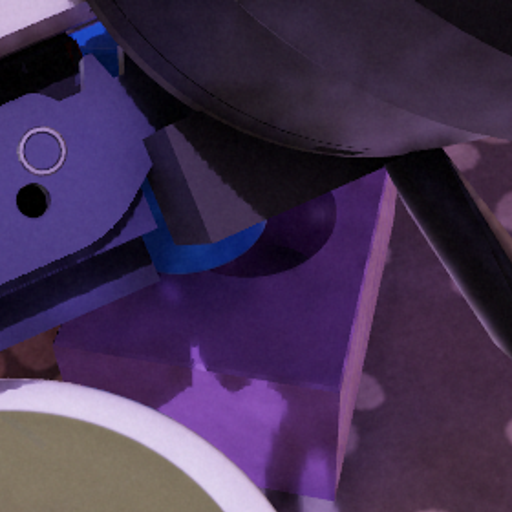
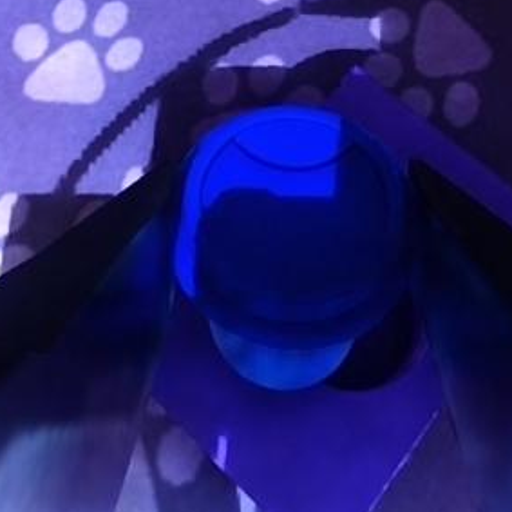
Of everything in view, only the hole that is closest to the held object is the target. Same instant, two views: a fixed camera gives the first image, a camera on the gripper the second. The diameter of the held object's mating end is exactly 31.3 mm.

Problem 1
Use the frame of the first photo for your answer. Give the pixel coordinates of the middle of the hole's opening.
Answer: [250, 213]
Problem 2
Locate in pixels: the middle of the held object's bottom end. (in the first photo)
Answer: [195, 234]
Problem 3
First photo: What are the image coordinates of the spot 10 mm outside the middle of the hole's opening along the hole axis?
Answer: [248, 176]
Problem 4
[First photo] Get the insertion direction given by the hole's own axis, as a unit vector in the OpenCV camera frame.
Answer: [0.17, 0.59, 0.79]
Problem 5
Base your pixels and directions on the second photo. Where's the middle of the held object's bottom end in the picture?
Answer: [282, 314]
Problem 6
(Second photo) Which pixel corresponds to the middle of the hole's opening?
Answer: [352, 295]
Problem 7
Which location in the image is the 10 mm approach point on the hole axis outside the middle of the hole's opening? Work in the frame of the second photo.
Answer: [357, 288]
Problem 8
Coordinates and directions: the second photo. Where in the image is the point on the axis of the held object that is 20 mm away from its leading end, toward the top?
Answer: [286, 268]
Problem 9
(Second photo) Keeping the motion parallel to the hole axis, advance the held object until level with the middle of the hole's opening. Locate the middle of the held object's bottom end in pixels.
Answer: [281, 317]
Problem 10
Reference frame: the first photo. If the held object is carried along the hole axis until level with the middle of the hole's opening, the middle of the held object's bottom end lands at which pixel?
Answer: [197, 253]
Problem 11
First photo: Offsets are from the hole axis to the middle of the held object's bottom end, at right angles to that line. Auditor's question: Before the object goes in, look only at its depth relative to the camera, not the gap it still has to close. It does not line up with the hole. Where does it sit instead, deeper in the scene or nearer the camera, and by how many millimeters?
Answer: Nearer the camera, 9.1 mm
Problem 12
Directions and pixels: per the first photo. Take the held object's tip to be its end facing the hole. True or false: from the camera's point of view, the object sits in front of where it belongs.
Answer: True
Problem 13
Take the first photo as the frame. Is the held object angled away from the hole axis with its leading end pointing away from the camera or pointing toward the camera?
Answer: Toward
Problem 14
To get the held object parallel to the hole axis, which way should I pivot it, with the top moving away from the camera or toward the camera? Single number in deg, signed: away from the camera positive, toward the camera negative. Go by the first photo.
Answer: -14
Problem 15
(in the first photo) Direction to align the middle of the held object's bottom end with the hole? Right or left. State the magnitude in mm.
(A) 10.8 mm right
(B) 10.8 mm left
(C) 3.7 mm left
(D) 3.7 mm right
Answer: A
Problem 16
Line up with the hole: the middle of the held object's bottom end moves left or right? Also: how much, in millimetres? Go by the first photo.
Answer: 10.8 mm right
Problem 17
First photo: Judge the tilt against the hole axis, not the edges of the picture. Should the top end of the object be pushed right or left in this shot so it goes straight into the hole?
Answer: Right.
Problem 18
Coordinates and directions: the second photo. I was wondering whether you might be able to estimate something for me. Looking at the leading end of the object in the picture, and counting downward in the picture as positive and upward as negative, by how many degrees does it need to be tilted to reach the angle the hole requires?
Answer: -15°
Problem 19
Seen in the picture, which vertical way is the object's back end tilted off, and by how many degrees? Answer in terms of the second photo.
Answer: Up, 15°
